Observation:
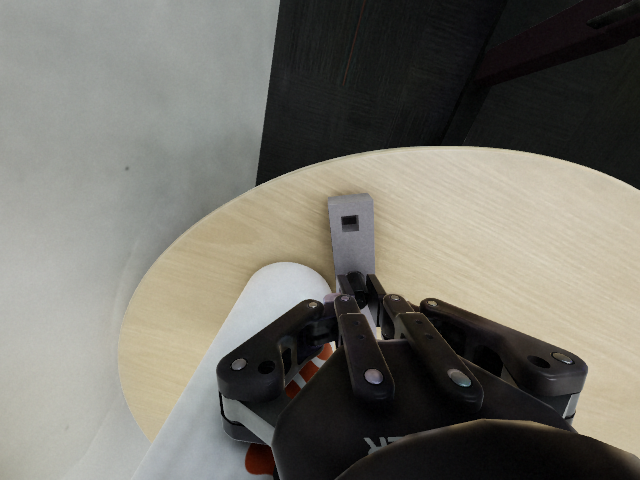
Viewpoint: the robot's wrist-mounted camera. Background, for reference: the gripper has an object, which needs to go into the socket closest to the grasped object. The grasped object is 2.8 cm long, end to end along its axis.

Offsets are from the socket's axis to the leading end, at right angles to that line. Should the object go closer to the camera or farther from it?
Farther
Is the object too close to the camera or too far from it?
Too close
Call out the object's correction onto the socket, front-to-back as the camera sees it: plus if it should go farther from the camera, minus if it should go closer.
+4.0 mm
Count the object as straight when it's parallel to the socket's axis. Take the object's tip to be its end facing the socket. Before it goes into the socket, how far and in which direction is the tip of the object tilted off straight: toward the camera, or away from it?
7° toward the camera
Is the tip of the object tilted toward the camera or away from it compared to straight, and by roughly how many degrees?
Toward the camera, 7°
